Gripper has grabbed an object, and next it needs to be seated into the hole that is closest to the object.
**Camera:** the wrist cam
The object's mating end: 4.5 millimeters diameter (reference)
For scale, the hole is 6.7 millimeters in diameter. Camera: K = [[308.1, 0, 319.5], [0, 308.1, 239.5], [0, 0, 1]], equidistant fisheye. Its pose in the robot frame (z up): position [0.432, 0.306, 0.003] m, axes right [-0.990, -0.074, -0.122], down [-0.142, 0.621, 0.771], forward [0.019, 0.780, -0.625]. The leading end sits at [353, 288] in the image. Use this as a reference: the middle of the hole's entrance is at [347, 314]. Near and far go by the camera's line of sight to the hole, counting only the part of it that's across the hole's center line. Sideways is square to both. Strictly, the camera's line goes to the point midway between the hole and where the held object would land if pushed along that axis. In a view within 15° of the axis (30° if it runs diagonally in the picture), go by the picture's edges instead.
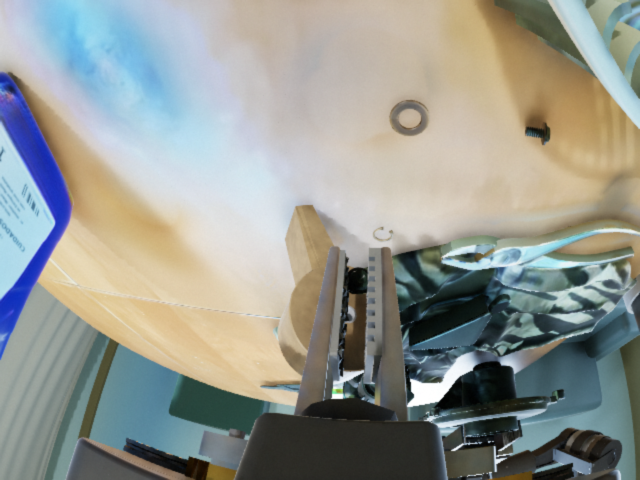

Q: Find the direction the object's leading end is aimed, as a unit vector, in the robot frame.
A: [0.09, 0.98, -0.17]

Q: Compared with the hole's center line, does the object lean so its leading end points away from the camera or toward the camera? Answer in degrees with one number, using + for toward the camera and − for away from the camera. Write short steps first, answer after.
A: Leading end at [353, 288]
10 mm back along its center line: [360, 279]
If it were straight, that would be at [363, 275]
The difference has a component of 4.6 px toward the camera
At about 2.26 px/mm, that's 4.6 / 2.26 = 2.0 mm
Its tail end leans asin(2.0 / 10) = 12° that way, so its leading end points away from the camera
So: -12

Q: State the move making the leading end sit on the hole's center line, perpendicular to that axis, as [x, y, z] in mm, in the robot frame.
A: [-4.0, 0.8, 2.4]

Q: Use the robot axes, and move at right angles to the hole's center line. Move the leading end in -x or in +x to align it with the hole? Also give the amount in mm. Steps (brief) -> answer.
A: Move right ≈ 4.7 mm, along [-0.84, 0.17, 0.52]
Move away from the camera ≈ 0.1 mm, along [-0.51, 0.11, -0.86]
x: 4.7 × -0.84 + 0.1 × -0.51 = -4.0 mm
So: -x, 4.0 mm

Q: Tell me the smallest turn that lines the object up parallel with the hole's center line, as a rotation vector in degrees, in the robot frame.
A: [10, -2, -6]

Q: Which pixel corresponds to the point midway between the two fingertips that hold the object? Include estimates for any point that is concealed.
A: [359, 270]

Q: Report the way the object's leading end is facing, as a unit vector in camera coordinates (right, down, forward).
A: [-0.14, 0.46, 0.87]

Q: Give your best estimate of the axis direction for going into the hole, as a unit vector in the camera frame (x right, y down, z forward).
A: [-0.27, 0.58, 0.77]

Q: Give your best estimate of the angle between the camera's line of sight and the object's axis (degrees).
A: 24°

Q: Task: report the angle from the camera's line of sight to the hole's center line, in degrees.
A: 31°

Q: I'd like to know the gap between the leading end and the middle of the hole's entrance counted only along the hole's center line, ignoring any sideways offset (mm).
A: 16.9 mm

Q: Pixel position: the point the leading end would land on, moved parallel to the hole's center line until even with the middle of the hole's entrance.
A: [338, 306]
